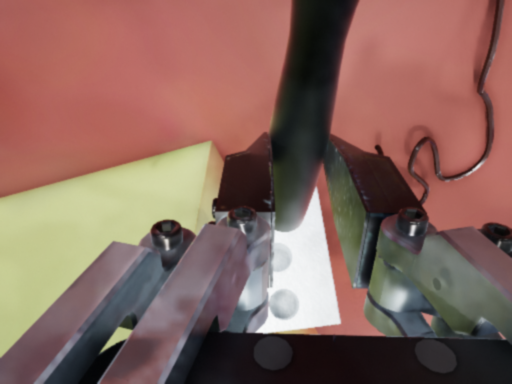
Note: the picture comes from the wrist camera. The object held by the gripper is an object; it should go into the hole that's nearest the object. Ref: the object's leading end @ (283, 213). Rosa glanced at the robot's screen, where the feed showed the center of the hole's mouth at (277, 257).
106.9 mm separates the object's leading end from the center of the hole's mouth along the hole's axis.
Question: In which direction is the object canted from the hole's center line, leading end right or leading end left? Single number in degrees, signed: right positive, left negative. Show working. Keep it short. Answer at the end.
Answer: Leading end at (283, 213)
50 mm back along its center line: (292, 163)
If it were straight, that would be at (287, 180)
The difference has a component of 5.7 px right
At about 2.81 px/mm, that's 5.7 / 2.81 = 2.0 mm
Its back end leans asin(2.0 / 50) = 2° that way, so its leading end points left
Answer: -2

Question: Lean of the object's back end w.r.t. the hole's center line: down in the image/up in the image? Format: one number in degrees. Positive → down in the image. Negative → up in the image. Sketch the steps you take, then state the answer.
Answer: Leading end at (283, 213)
50 mm back along its center line: (292, 163)
If it were straight, that would be at (287, 180)
The difference has a component of 18.2 px up in the image
At about 2.65 px/mm, that's 18.2 / 2.65 = 6.9 mm
Its back end leans asin(6.9 / 50) = 8° that way, so its leading end points down in the image
Answer: -8

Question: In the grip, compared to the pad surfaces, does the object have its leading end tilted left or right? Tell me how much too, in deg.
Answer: 0 deg

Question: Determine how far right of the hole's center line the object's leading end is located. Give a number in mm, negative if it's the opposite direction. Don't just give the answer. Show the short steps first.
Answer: Leading end at (283, 213), hole at (277, 257)
Gap along the axis ≈ 106.9 mm
Pushed straight in, it lands at (280, 246)
Its miss has a component of 2.7 px right
Scale that way ≈ 1.35 px/mm
Offset = 2.7 / 1.35 = 2.0 mm
Answer: 2.0

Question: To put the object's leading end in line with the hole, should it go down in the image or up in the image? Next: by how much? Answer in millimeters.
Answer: Down, 7.9 mm

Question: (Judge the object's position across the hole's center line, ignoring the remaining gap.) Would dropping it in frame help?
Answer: Yes
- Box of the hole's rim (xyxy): [262, 242, 292, 272]
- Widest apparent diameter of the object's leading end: 41 px
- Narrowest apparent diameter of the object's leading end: 38 px
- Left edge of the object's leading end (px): (263, 213)
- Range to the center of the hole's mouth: 28.8 cm
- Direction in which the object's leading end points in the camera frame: [0.00, 0.41, 0.91]
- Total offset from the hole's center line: 8.2 mm
